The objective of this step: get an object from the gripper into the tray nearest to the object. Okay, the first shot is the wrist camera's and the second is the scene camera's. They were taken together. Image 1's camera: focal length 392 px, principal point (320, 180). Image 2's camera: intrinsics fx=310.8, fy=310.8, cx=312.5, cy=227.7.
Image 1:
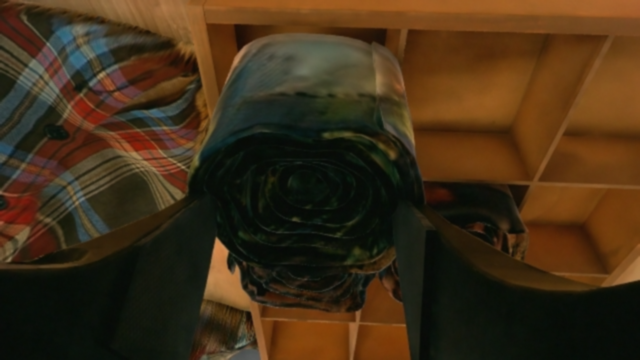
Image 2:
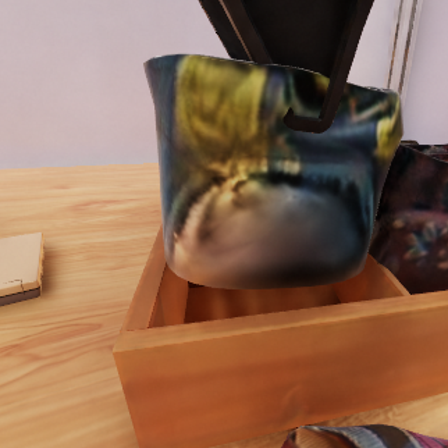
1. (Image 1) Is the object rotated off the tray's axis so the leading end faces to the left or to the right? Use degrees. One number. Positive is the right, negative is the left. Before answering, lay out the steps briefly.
Leading end at (316, 113)
50 mm back along its center line: (309, 193)
If it were straight, that would be at (309, 187)
The difference has a component of 0.7 px to the right
At about 2.63 px/mm, that's 0.7 / 2.63 = 0.3 mm
Its tail end leans asin(0.3 / 50) = 0° that way
Final answer: 0

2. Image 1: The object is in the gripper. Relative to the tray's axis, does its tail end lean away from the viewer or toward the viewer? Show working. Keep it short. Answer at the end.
If it were straight, the object would be seen about 33° from end-on
It's seen about 37° from end-on
Its tail end leans 37 - 33 = 4° away from the viewer, so its leading end points toward the viewer
Final answer: away

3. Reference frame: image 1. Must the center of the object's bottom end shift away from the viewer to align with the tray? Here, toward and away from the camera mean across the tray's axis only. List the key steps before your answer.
Image 1: leading end at (316, 113), tray at (304, 110)
Image 2: leading end at (267, 234), tray at (271, 249)
Let g be the gap along the axis, d the offset away from image 1's camera, and s the offset to the right in image 1
s ≈ 5.7 mm
In image 1 it looks 0.9 mm out along the axis: 0.55 g + 0.84 d - 0.02 s = 0.9
In image 2 it looks 6.6 mm out along the axis: 0.87 g + 0.03 d + 0.49 s = 6.6
Solving: g = 4.4 mm, d = -1.7 mm
Final answer: yes
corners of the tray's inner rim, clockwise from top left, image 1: (205, 21), (402, 27), (379, 176), (232, 170)
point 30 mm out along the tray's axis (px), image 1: (299, 148)
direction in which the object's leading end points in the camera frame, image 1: [0.04, -0.73, 0.69]
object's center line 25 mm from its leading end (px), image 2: (271, 178)
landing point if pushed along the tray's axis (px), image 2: (267, 243)
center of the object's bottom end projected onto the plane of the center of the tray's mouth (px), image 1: (316, 108)

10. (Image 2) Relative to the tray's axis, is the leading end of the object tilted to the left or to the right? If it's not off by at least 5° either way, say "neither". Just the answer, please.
neither
